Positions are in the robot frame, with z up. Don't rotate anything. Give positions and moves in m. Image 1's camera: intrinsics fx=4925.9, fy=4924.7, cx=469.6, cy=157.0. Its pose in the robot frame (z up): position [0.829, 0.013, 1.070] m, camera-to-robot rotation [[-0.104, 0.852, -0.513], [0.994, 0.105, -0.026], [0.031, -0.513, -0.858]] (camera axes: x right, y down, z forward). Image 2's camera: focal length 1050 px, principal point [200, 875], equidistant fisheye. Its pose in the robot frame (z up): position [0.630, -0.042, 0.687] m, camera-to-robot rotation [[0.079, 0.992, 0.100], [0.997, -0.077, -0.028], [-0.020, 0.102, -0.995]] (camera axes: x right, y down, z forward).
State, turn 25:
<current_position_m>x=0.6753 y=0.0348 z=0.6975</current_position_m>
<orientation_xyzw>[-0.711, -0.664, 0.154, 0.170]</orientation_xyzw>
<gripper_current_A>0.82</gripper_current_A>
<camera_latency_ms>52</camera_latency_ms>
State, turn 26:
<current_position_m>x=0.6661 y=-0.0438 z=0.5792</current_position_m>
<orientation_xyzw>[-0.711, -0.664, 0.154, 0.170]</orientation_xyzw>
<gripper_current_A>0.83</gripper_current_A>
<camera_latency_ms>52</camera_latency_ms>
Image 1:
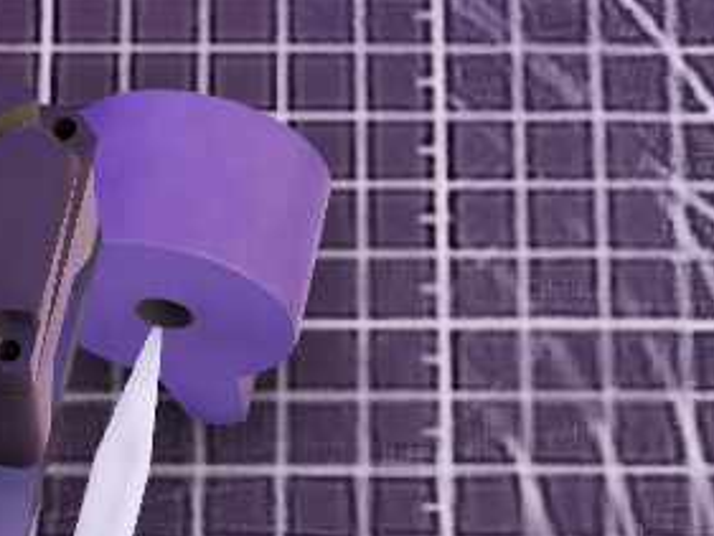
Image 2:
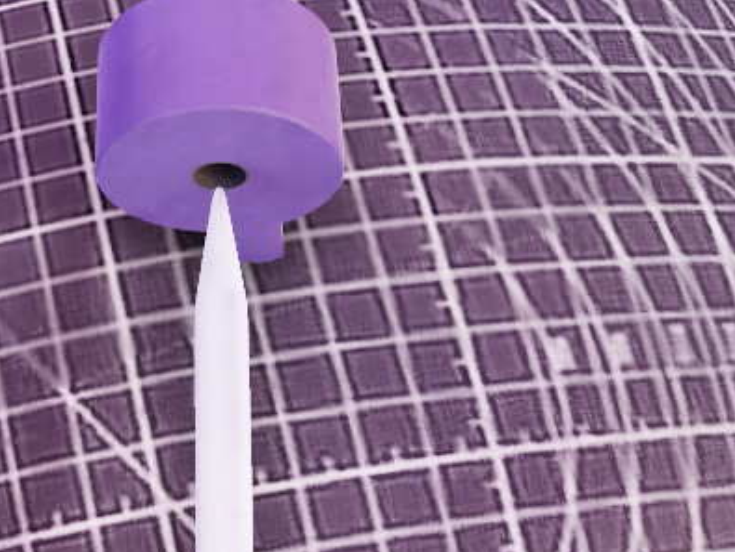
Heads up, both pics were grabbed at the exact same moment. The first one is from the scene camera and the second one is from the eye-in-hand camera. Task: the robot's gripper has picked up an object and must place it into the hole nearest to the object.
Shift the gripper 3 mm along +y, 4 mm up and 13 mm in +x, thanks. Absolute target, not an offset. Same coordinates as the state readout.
x=0.6791 y=-0.0408 z=0.5832
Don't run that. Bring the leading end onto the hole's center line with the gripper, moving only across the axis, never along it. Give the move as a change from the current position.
x=0.0000 y=0.0002 z=-0.0016
